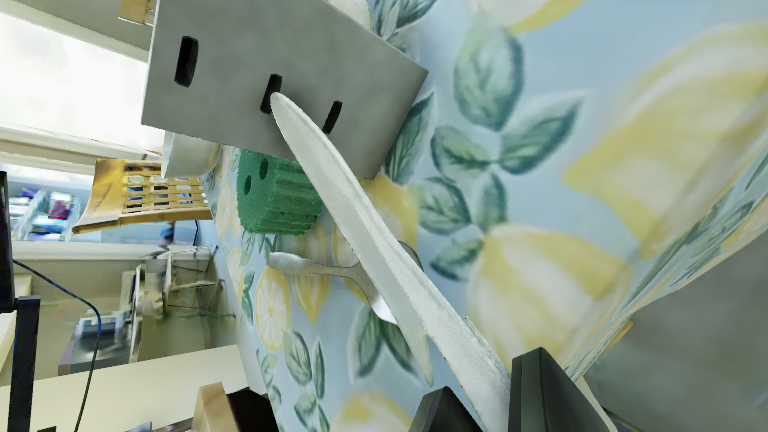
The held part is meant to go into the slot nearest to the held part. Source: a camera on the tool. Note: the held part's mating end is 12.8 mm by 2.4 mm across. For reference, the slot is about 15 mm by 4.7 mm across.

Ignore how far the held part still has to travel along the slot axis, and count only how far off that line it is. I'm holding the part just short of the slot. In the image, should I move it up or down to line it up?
down
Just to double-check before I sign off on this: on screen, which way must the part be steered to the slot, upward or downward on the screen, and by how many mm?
Downward, 2 mm
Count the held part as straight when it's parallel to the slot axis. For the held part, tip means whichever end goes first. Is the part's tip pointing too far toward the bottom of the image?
No
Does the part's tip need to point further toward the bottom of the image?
Yes
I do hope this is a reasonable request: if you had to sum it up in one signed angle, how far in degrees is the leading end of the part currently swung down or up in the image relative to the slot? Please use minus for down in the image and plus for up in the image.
+17°
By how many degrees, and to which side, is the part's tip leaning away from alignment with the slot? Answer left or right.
7 degrees, left
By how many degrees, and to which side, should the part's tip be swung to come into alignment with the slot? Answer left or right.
7 degrees, right
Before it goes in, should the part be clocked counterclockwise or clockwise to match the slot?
counterclockwise
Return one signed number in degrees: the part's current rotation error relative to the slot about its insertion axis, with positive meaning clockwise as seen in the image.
8
